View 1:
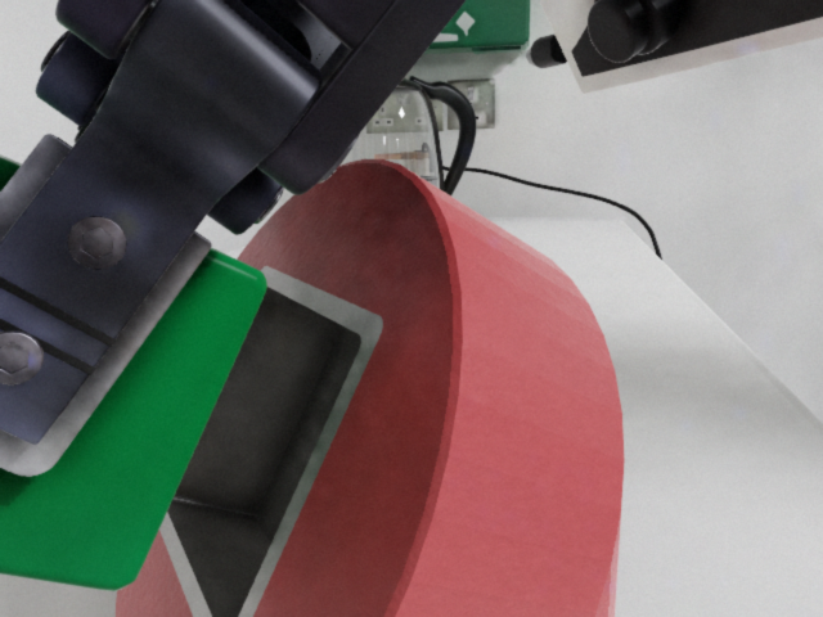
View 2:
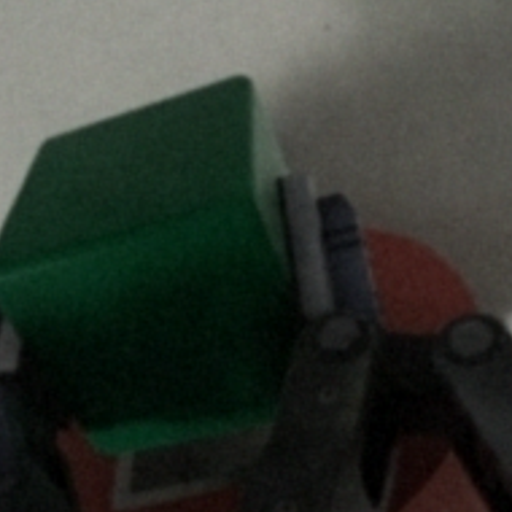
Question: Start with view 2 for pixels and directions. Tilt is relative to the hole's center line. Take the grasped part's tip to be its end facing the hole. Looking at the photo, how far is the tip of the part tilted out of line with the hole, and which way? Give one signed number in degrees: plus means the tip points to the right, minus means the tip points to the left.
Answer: -4.2°
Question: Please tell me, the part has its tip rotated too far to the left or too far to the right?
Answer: Too far to the left.
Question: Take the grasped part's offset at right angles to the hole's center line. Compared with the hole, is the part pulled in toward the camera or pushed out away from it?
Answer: Pulled in
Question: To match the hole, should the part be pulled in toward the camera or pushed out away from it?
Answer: Pushed out
